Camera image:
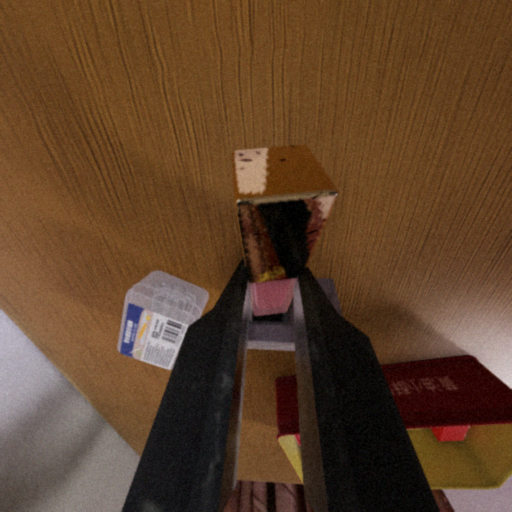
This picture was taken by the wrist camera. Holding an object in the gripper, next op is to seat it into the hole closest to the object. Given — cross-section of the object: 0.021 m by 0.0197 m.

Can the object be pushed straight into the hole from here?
Not yet. Twist the object 9 degrees clockwise, as seen from its rear end. Then guide it straight in.
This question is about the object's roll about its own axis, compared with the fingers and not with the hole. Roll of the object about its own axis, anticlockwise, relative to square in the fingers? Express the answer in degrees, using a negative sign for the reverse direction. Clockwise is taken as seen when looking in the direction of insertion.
10
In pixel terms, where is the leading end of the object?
(267, 297)
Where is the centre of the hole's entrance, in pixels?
(268, 301)
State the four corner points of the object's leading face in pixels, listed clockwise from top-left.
(250, 284), (279, 280), (286, 312), (254, 316)
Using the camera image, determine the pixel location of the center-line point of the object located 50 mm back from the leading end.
(271, 250)
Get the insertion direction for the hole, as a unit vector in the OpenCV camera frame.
[0.04, 0.59, 0.81]
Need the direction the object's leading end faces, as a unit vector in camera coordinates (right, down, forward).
[0.03, 0.57, 0.82]
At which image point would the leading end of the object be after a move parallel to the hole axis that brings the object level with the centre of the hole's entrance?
(267, 301)
